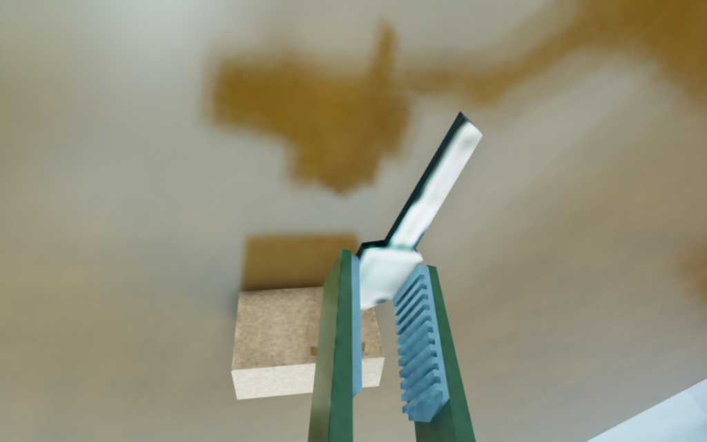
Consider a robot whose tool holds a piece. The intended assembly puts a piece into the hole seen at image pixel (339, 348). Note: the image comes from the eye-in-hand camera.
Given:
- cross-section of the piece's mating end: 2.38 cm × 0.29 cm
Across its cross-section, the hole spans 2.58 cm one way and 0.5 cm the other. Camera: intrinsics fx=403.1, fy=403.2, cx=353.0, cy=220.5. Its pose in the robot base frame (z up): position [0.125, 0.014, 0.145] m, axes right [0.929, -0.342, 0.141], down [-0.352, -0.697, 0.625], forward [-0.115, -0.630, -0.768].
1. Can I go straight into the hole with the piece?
No. Swing the piece's rear end 14 degrees left and 4 degrees to the far side, pivoting on its leading end. Turn it 3 degrees clockwise, as seen from its rear end. Shift the piece 6.8 mm left. Then guide it straight in.

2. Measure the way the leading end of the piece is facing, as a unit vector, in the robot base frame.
[-0.60, -0.79, -0.13]

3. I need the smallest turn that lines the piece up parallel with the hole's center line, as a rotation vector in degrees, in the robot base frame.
[-7, 3, 13]

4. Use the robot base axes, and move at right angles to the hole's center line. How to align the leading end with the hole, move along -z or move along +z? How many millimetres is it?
-z, 1.4 mm

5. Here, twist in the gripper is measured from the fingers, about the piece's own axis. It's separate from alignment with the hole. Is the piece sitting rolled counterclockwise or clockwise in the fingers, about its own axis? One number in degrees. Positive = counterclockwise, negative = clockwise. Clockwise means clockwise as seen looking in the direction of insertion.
8

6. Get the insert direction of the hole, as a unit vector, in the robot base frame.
[-0.41, -0.91, 0.00]

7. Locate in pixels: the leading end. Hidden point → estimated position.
[359, 307]

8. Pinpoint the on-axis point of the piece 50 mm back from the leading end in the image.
[407, 225]
